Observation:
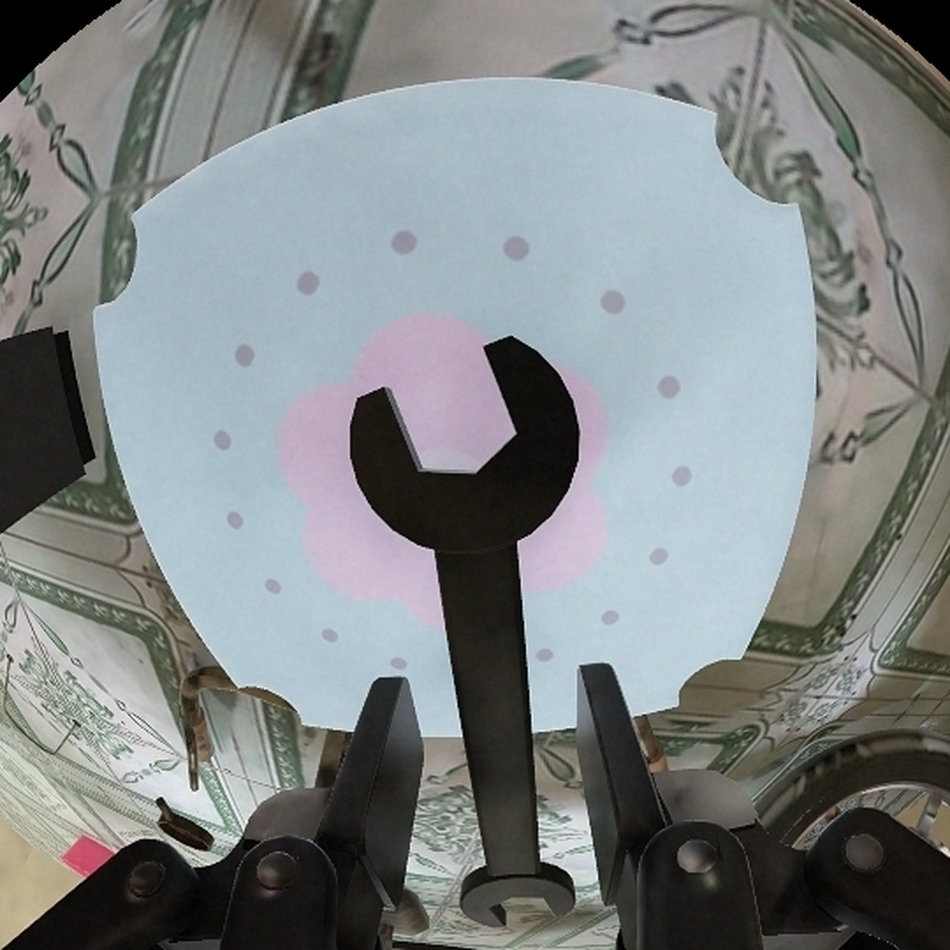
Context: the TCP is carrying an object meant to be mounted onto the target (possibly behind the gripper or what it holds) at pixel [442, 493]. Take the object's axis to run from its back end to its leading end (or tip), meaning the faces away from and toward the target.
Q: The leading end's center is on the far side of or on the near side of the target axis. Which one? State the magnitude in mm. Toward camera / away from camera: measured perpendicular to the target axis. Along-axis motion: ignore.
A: Far side, 27.0 mm
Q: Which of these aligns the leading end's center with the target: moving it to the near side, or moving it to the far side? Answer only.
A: Near side
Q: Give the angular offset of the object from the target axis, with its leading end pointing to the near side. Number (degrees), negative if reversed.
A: -15
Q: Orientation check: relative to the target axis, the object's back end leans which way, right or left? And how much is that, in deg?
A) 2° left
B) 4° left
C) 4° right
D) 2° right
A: A
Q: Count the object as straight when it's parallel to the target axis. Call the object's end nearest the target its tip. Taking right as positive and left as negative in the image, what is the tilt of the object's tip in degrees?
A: 2°
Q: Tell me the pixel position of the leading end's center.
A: (503, 734)
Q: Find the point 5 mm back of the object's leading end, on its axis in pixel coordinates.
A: (503, 751)
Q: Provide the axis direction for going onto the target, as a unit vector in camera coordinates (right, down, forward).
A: [0.02, -0.53, 0.85]
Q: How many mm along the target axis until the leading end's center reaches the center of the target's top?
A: 49.4 mm
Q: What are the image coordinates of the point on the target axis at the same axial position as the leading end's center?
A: (410, 622)
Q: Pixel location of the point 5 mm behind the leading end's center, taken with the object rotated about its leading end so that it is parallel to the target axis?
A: (503, 755)
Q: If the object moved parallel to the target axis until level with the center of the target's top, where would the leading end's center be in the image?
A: (501, 588)
